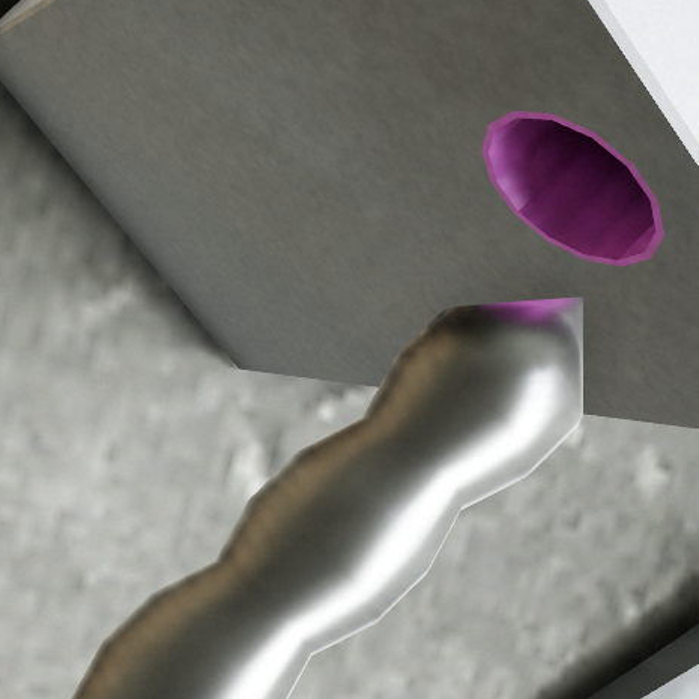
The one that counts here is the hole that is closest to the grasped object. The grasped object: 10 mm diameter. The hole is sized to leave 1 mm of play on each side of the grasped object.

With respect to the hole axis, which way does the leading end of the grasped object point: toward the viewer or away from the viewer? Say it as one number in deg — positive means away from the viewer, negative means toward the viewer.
-4
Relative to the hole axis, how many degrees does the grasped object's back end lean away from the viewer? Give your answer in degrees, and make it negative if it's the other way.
4
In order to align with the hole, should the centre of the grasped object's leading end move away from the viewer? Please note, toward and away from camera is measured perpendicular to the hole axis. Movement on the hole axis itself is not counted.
yes
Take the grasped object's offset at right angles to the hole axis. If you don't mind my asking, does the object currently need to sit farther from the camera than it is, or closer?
farther
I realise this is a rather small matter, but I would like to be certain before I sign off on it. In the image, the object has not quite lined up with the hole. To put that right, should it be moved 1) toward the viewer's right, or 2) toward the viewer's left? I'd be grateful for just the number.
2
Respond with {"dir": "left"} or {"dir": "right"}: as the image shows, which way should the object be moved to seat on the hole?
{"dir": "left"}
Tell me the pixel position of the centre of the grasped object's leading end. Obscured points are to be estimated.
[582, 296]
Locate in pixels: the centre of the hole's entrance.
[568, 190]
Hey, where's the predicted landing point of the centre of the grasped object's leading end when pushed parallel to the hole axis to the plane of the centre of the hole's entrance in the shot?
[672, 204]
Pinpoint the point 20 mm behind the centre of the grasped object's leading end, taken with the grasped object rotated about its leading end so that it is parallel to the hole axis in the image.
[348, 538]
